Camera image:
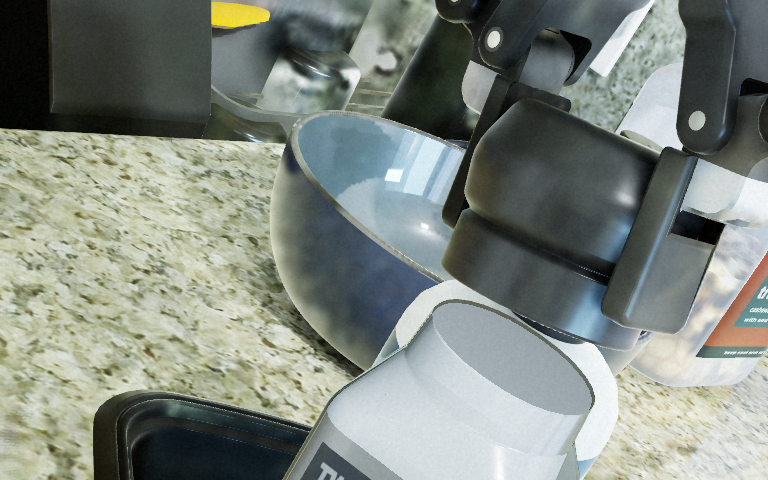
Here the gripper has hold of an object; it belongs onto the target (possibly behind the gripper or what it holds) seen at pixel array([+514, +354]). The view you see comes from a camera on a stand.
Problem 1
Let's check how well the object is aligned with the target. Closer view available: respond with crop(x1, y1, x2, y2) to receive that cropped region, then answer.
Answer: crop(300, 60, 700, 460)
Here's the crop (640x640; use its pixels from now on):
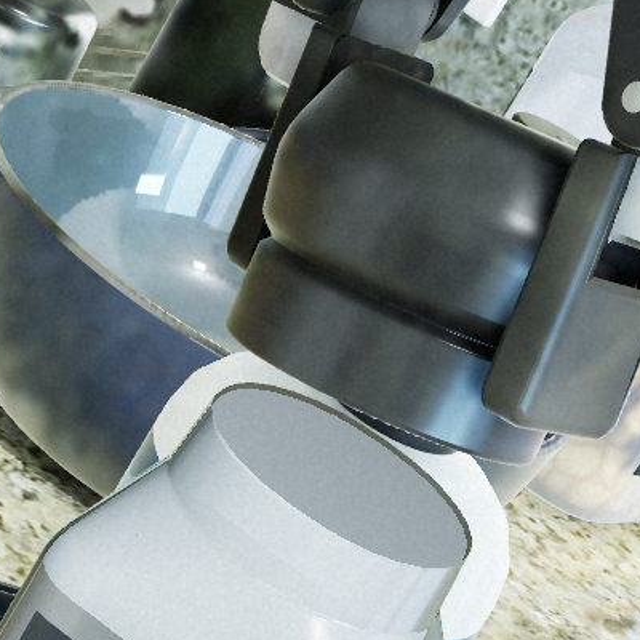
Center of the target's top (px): (343, 471)
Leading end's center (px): (376, 394)
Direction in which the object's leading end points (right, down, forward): [-0.39, 0.91, 0.14]
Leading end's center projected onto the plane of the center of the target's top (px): (340, 451)
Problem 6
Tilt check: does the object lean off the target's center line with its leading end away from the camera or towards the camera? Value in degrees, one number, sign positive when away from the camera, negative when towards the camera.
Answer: -12
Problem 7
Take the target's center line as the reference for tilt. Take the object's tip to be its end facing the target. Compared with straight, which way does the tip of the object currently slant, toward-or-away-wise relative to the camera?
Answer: Toward the camera
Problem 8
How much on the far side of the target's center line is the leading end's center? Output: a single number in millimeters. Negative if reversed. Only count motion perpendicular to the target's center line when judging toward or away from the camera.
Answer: 6
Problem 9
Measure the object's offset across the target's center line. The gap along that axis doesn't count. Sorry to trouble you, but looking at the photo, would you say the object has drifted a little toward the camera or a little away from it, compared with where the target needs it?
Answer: away
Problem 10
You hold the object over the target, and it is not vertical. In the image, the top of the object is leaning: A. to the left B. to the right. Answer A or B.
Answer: A
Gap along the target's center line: 10 mm
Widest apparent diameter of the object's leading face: 338 px
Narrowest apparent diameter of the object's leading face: 46 px
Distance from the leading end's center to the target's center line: 6 mm
